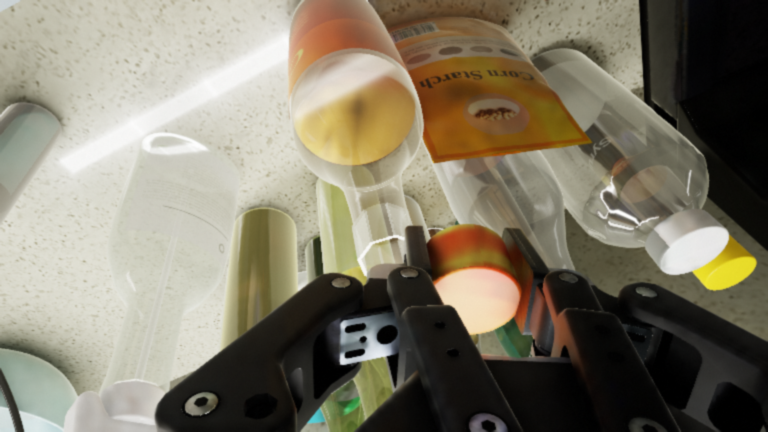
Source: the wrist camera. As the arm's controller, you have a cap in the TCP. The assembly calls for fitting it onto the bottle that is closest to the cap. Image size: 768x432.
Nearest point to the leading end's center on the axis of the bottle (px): [396, 282]
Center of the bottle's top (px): [390, 258]
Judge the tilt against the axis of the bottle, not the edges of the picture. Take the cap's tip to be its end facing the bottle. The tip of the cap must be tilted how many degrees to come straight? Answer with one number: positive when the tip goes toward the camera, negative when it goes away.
+9°
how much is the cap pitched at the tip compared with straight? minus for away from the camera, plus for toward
-9°
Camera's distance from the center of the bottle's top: 17.6 cm
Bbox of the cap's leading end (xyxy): [421, 222, 506, 287]
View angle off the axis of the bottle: 48°
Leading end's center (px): [463, 256]
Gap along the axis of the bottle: 12.0 mm
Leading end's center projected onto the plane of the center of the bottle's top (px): [454, 234]
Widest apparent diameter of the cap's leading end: 86 px
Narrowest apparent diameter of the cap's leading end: 65 px
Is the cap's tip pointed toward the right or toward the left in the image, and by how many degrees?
Toward the right, 8°
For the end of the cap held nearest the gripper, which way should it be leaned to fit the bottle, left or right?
right
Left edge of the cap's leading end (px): [422, 265]
